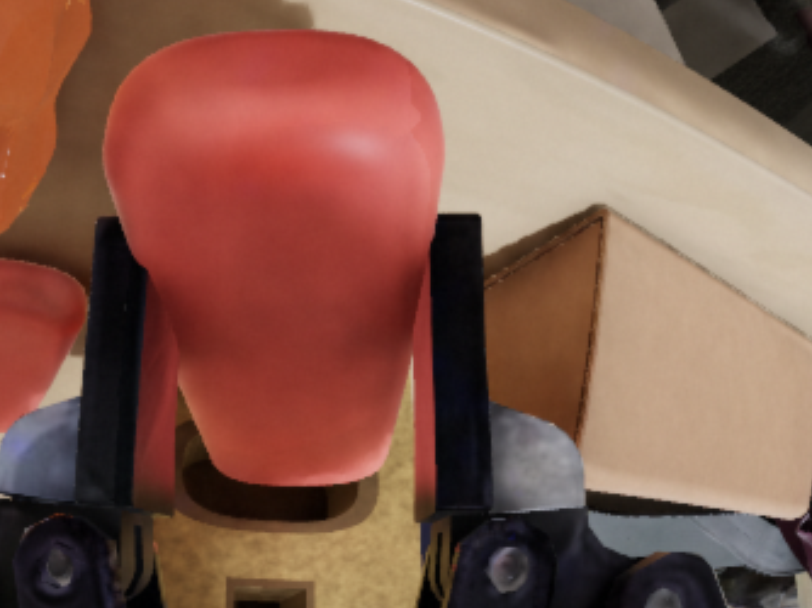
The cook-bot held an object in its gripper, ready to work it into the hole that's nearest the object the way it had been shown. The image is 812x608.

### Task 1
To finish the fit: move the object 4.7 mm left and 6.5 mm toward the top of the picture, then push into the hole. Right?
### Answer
Not yet. That move goes the wrong way. Swing the object's rear end 15° right, pivoting on its leading end. Move the object 4.7 mm left and 6.5 mm toward the bottom of the picture. Then push it straight in.
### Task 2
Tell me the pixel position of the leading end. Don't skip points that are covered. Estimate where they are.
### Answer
(298, 439)
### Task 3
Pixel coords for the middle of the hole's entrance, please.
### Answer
(272, 473)
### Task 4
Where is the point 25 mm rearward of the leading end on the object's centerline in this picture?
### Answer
(295, 397)
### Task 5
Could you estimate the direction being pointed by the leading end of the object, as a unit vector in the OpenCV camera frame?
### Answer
[0.07, 0.52, 0.85]
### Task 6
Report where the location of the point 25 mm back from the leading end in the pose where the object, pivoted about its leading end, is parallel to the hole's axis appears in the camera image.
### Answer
(328, 399)
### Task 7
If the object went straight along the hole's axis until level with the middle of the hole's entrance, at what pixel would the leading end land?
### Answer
(292, 447)
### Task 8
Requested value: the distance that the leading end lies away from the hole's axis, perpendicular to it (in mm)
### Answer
8.0 mm
